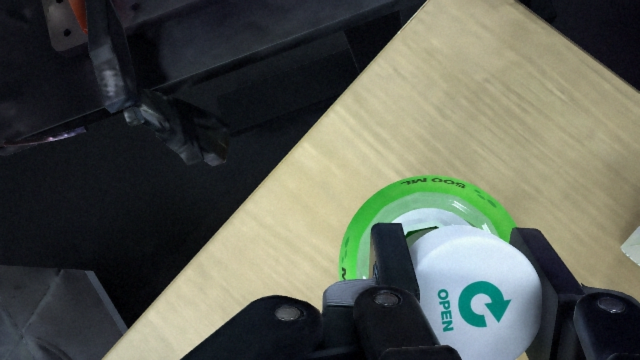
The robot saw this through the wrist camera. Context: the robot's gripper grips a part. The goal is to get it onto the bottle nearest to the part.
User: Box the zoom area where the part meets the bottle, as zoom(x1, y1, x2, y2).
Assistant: zoom(340, 110, 590, 360)
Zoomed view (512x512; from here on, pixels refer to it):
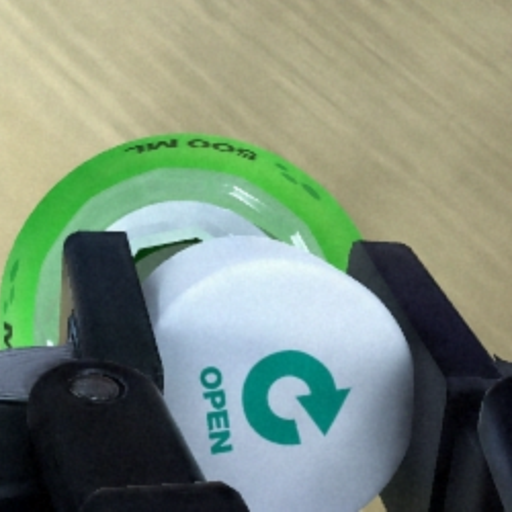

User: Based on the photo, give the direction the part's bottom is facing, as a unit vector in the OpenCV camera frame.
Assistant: [0.01, -0.03, 1.00]

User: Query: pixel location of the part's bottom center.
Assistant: [240, 360]

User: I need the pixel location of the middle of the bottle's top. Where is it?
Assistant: [180, 308]

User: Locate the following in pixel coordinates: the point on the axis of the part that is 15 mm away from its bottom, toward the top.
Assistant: [267, 387]

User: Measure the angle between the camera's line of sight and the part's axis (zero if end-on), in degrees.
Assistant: 15

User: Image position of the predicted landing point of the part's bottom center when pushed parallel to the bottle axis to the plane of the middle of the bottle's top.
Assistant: [238, 361]

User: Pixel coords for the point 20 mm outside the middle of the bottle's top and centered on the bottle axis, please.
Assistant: [176, 300]

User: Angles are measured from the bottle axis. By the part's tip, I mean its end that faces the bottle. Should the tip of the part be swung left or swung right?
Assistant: It should be swung right.

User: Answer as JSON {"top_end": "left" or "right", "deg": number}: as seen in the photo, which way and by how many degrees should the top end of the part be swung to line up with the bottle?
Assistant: {"top_end": "left", "deg": 10}

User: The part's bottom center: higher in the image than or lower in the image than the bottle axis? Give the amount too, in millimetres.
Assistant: 6.7 mm lower

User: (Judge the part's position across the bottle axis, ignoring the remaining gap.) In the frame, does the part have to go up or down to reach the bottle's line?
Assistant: It has to go up in the frame.

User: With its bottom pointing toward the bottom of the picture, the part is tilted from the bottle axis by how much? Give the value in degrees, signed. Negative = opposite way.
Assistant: -11

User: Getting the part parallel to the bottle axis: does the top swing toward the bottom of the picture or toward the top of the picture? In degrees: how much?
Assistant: 11° up
